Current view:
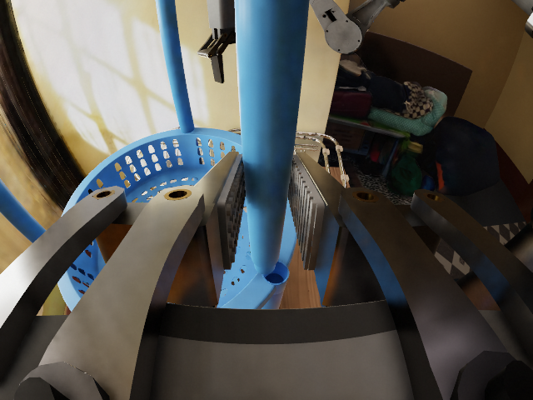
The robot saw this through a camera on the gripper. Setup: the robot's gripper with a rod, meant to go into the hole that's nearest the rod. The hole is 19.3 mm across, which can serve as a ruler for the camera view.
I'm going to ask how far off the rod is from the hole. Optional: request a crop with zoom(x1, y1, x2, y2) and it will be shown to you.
zoom(230, 210, 330, 310)
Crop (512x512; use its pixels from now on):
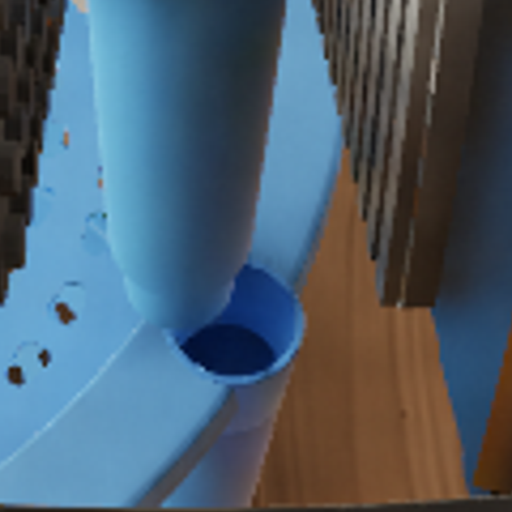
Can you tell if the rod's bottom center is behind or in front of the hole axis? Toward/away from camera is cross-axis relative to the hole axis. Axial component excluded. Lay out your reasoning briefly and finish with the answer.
Bottom at (179, 282), hole at (233, 319)
Gap along the axis ≈ 2.1 mm
Pushed straight in, it lands at (179, 287)
Its miss has a component of 27.7 px away from the viewer
Scale that way ≈ 5.65 px/mm
Offset = 27.7 / 5.65 = 4.9 mm
So: behind
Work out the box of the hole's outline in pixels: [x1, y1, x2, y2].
[172, 265, 293, 376]
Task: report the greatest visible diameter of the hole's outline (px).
121 px
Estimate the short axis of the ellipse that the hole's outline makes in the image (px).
110 px
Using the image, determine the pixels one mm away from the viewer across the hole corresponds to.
5.7
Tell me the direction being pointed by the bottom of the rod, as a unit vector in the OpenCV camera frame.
[-0.02, 0.64, 0.77]
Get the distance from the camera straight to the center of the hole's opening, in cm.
19.3 cm
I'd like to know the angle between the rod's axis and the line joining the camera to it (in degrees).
24°
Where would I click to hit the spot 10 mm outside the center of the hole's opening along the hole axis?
(236, 295)
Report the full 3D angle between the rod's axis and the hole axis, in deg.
0°
